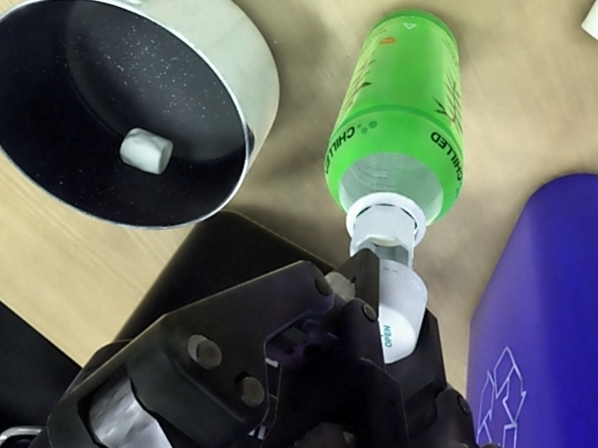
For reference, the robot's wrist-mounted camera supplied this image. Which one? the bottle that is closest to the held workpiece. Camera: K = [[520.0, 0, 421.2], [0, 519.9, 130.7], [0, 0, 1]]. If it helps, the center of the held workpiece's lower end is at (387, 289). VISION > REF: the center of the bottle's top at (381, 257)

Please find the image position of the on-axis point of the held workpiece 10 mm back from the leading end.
(380, 310)

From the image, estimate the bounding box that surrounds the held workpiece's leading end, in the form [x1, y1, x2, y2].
[349, 258, 427, 318]

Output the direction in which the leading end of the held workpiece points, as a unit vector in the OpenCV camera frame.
[0.19, -0.47, 0.86]

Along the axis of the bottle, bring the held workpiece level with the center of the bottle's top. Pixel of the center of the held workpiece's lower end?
(389, 272)

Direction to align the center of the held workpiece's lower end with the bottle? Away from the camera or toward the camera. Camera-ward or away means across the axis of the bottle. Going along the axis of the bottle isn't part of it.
toward

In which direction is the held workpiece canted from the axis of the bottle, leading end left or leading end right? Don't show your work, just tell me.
right

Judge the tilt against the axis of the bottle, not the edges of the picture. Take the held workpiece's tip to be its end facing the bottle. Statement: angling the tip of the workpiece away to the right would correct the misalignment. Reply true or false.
false

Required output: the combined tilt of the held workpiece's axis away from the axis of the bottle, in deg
9°
